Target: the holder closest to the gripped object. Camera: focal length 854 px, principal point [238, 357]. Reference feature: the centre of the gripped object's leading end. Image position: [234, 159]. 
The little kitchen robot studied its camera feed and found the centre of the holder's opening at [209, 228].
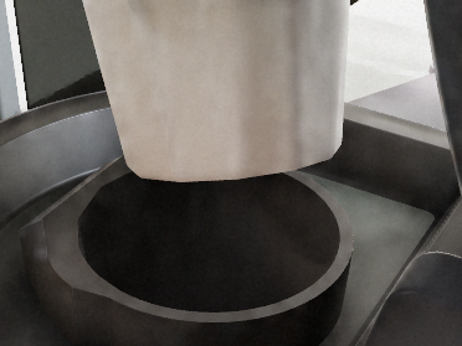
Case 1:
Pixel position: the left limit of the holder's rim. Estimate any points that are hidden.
[78, 221]
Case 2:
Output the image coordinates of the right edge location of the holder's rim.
[339, 234]
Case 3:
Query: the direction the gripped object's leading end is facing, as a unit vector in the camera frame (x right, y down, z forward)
[0.09, 0.91, 0.39]
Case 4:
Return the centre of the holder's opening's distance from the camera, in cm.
15.2 cm
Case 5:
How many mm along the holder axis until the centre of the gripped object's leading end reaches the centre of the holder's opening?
9 mm
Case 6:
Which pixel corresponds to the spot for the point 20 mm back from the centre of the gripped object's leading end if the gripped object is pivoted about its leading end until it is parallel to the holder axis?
[240, 48]
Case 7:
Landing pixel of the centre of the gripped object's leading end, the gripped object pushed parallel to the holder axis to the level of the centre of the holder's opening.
[232, 204]
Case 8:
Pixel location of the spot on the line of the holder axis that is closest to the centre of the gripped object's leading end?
[211, 182]
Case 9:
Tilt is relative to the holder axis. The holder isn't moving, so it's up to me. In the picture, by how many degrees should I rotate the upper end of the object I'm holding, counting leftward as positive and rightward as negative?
-8°
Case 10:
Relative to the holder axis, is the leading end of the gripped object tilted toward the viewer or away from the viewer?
Toward
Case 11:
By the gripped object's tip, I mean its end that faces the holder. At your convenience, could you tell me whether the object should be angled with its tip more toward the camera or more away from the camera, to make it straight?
Away
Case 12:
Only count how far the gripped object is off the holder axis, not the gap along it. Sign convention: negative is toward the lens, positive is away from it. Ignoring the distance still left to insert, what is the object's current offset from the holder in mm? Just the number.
8
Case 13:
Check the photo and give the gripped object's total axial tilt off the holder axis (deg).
21°
